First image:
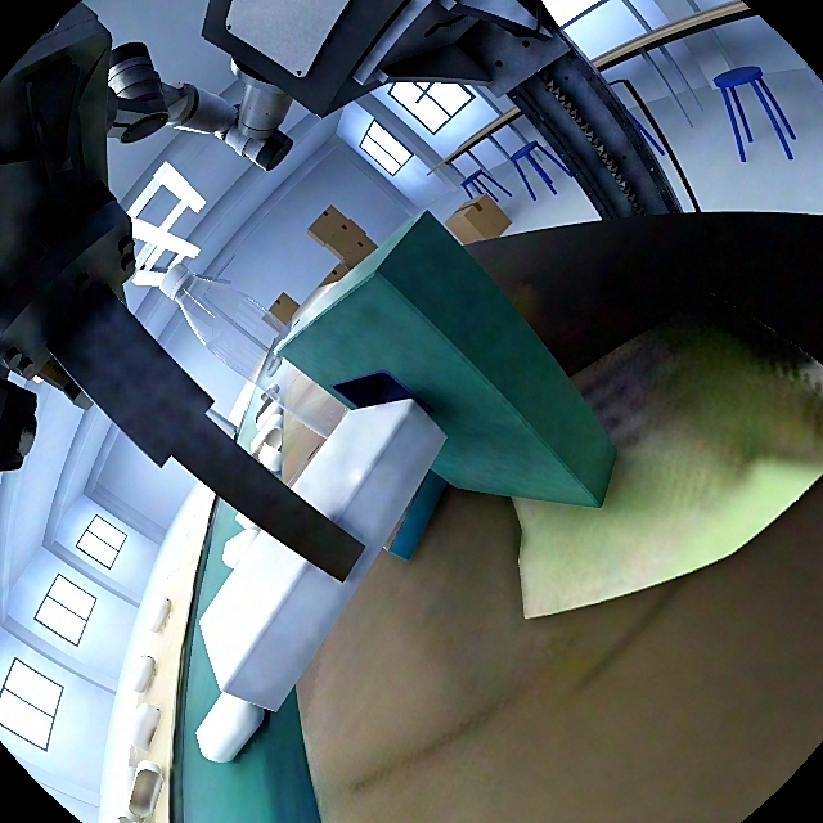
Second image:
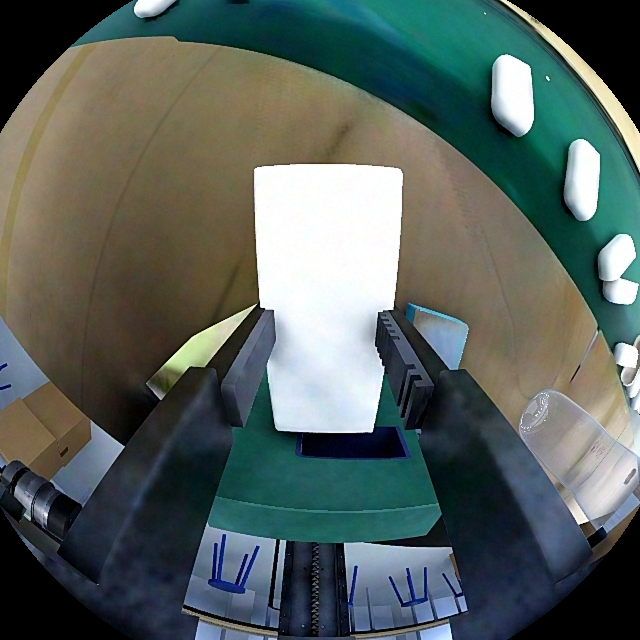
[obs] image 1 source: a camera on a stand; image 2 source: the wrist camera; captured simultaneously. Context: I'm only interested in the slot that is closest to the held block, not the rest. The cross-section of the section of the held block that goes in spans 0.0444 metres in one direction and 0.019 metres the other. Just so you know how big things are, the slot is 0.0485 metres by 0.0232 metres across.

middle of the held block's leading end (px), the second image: (324, 419)
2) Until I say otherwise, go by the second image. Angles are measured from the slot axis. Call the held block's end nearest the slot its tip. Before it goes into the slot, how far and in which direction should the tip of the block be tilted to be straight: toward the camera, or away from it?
7.8° toward the camera
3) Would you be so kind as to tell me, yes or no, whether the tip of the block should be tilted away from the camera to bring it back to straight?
No
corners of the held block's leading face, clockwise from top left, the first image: (349, 409), (414, 394), (449, 433), (379, 439)
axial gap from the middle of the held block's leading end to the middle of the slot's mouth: 8.2 mm
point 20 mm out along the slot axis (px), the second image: (359, 408)
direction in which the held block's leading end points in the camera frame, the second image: [0.00, 0.92, 0.38]
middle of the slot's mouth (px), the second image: (352, 441)
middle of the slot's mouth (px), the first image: (375, 397)
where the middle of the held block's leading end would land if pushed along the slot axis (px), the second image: (322, 432)
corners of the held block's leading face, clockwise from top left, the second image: (281, 405), (367, 406), (372, 433), (275, 432)
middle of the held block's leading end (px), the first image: (393, 420)
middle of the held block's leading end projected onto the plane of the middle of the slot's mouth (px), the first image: (403, 402)
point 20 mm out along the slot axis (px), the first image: (350, 438)
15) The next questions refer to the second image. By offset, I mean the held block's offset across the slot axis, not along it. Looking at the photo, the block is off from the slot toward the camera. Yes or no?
No
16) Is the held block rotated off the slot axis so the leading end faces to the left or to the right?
right
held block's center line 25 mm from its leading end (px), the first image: (357, 474)
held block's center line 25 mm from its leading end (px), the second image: (325, 377)
